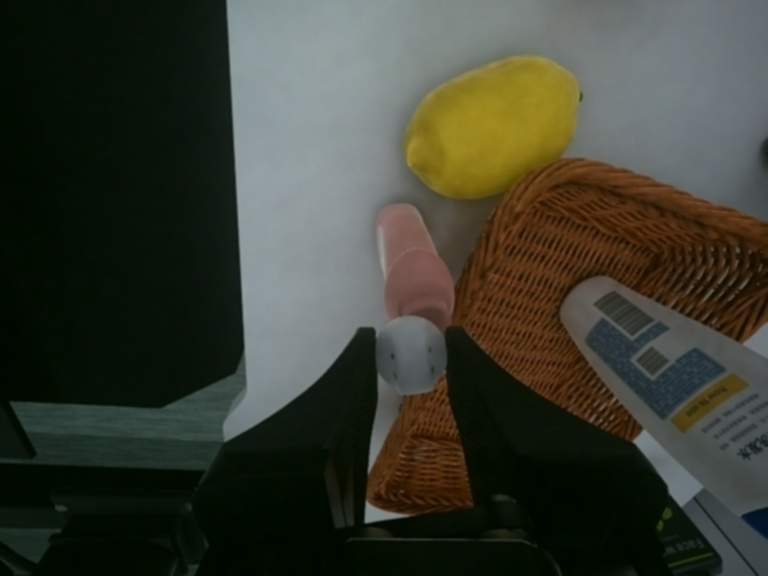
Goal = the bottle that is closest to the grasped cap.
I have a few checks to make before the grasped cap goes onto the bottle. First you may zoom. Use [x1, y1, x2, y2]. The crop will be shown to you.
[340, 270, 480, 410]
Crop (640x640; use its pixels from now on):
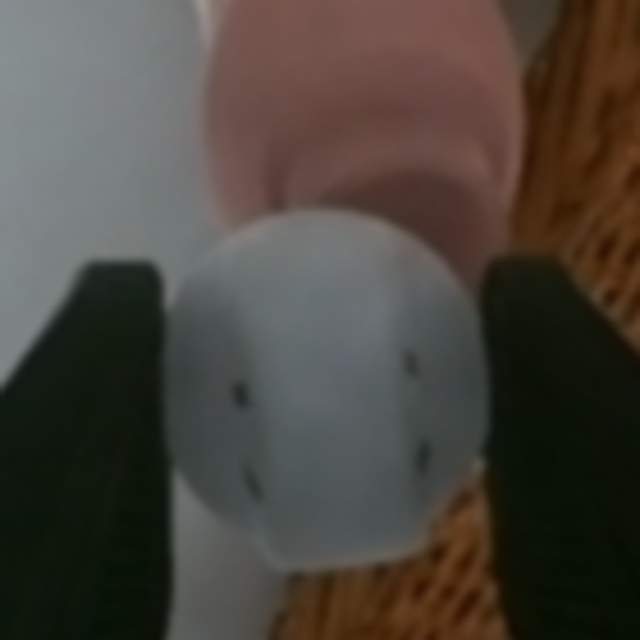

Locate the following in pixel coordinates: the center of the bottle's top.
(404, 245)

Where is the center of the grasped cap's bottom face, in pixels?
(319, 370)

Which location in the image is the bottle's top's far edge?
(423, 327)

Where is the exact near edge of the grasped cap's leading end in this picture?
(275, 213)

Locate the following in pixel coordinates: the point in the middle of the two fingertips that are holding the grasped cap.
(322, 349)

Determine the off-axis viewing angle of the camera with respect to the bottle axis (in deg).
37°

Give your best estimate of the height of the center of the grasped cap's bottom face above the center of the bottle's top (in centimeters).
0.84 cm

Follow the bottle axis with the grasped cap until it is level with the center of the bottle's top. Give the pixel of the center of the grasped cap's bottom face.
(306, 308)

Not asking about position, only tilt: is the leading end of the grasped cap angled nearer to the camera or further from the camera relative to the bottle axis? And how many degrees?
further, 24°

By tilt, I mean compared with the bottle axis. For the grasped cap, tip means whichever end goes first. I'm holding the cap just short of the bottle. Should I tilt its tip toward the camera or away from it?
Toward the camera.

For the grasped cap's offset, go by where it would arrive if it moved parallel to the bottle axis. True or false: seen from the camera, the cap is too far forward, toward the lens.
False

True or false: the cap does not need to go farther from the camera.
True

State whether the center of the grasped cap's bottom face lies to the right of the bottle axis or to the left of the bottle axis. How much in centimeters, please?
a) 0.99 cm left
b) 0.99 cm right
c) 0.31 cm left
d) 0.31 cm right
a

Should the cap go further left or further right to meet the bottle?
right

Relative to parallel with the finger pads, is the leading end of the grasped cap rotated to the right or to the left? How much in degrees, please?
left, 2°
